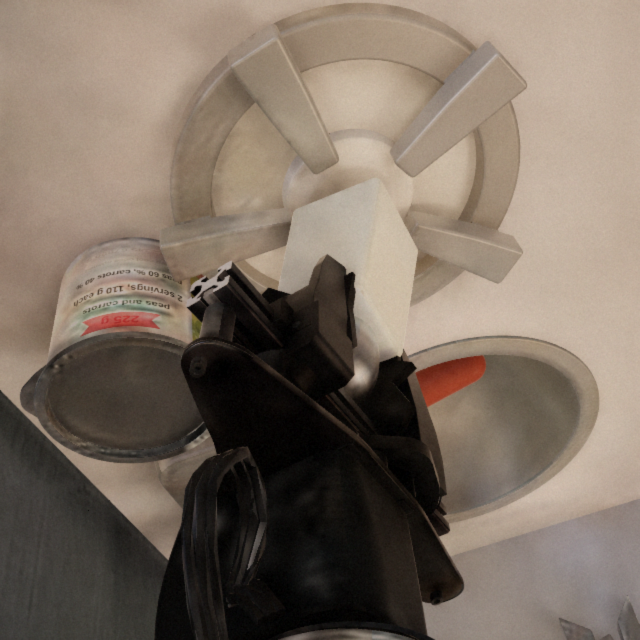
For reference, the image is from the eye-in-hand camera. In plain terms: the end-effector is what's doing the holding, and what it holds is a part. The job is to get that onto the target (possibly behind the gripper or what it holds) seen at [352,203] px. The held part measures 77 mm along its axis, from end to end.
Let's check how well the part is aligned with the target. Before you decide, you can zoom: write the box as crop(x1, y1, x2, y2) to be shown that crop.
crop(280, 120, 500, 340)
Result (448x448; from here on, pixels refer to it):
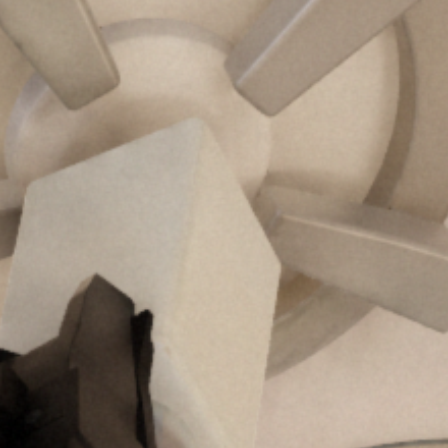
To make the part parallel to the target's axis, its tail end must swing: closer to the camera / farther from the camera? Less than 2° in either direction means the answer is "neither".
Farther
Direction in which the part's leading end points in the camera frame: [0.14, -0.65, 0.75]
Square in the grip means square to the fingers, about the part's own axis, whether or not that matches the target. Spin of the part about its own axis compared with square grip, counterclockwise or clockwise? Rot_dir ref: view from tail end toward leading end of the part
Clockwise
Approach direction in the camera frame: [-0.16, -0.66, 0.73]
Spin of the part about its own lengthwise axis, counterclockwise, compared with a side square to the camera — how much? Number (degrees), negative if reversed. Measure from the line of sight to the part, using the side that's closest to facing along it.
35
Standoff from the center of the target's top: 18.7 mm
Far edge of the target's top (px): (174, 244)
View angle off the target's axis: 34°
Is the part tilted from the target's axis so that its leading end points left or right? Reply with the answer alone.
Right
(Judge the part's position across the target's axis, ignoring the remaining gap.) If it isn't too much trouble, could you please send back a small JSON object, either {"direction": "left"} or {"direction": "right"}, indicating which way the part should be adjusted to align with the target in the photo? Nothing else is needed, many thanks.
{"direction": "right"}
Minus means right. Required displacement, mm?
-2.2 mm
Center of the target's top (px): (148, 170)
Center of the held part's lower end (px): (154, 227)
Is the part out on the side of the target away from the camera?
No
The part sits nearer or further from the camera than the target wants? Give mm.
Nearer, 1.4 mm.
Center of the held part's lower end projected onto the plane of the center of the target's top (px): (134, 168)
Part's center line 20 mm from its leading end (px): (142, 297)
